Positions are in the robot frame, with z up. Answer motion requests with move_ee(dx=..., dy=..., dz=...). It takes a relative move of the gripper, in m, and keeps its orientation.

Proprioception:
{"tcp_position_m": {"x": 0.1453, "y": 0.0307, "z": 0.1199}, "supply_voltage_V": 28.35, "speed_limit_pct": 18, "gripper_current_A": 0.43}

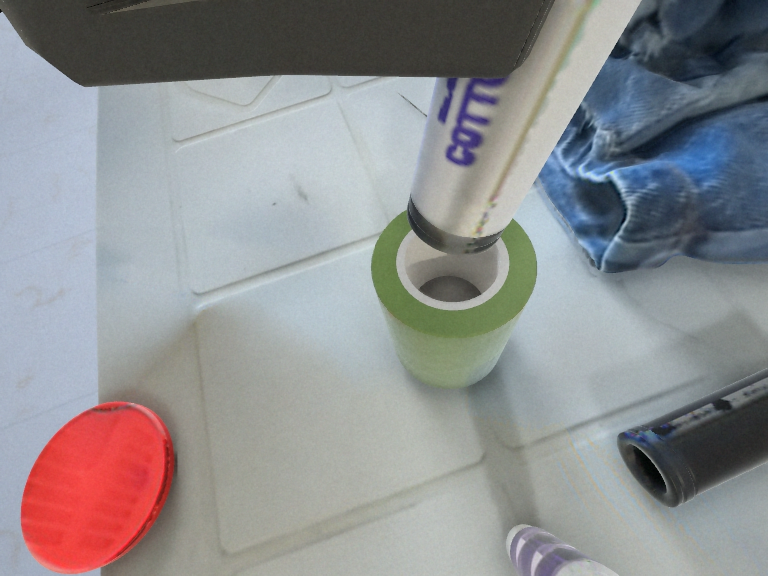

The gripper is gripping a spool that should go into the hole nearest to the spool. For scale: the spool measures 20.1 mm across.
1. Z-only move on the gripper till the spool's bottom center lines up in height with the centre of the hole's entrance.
move_ee(dx=0.0000, dy=0.0000, dz=-0.0158)

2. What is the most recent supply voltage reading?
28.35 V

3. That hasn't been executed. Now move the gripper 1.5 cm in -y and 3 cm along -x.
move_ee(dx=-0.0300, dy=-0.0150, dz=0.0000)
